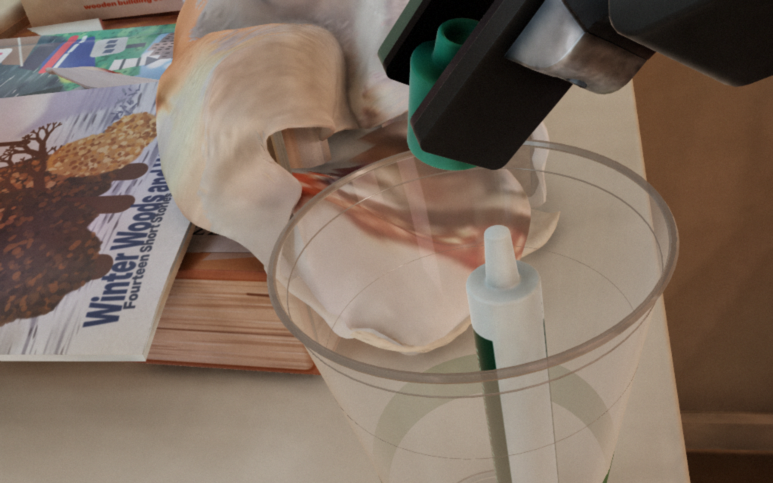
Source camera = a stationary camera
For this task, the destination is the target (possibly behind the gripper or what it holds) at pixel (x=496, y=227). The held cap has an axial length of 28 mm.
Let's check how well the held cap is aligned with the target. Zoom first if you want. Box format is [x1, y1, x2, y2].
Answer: [340, 60, 580, 300]
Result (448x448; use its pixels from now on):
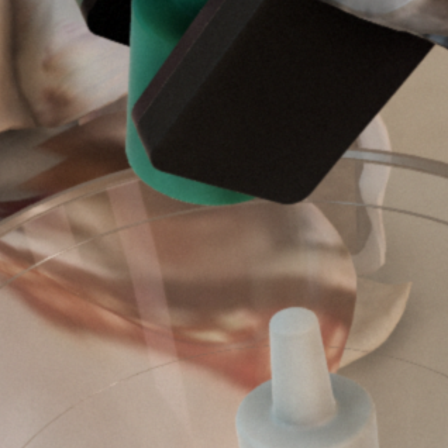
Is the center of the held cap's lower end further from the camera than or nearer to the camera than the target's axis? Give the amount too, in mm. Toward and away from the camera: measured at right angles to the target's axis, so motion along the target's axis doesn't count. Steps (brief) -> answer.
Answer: Bottom at [206, 157], target at [292, 311]
Gap along the axis ≈ 25.0 mm
Pushed straight on, it lands at [230, 337]
Its miss has a component of 18.0 px nearer to the camera
Scale that way ≈ 4.6 px/mm
Offset = 18.0 / 4.6 = 3.9 mm
So: 3.9 mm nearer
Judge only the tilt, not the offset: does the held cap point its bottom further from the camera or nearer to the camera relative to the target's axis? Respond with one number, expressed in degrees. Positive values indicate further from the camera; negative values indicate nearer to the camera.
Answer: 12
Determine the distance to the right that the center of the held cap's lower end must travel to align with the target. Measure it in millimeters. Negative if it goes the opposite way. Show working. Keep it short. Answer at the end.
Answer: Bottom at [206, 157], target at [292, 311]
Gap along the axis ≈ 25.0 mm
Pushed straight on, it lands at [230, 337]
Its miss has a component of 64.3 px to the left
Scale that way ≈ 8.19 px/mm
Offset = 64.3 / 8.19 = 7.9 mm
So: 7.9
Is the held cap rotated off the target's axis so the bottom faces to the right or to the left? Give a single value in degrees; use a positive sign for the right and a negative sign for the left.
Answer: -12
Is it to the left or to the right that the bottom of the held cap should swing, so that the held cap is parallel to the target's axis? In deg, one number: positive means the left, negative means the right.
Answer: -12
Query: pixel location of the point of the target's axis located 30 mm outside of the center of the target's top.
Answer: [269, 93]
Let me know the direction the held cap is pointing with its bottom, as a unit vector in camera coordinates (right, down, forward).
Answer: [-0.05, 0.68, 0.73]
